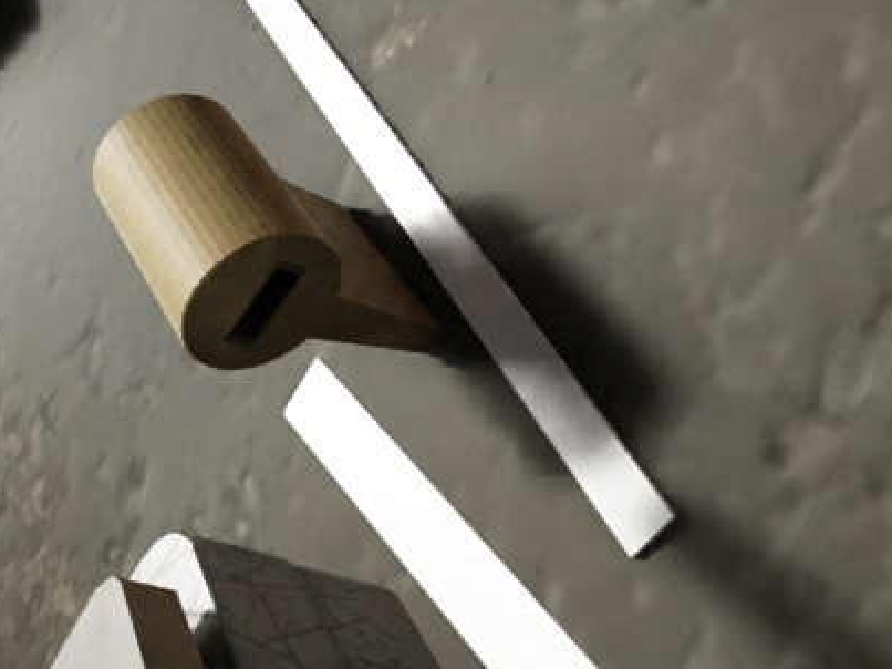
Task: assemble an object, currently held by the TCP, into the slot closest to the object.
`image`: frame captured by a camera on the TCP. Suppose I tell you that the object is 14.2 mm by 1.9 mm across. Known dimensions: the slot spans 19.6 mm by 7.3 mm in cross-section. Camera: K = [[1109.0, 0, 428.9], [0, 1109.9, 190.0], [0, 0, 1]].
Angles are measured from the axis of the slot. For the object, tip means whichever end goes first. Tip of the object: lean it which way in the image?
Right

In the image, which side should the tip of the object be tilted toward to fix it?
Right

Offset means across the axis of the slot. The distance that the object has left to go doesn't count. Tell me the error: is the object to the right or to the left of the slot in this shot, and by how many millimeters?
To the left, 3 millimeters

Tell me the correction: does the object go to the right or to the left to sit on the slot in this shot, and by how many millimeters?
To the right, 3 millimeters

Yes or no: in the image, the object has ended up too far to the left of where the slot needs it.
Yes

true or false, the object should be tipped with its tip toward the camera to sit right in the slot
true

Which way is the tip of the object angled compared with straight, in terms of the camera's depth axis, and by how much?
Away from the camera, 9°
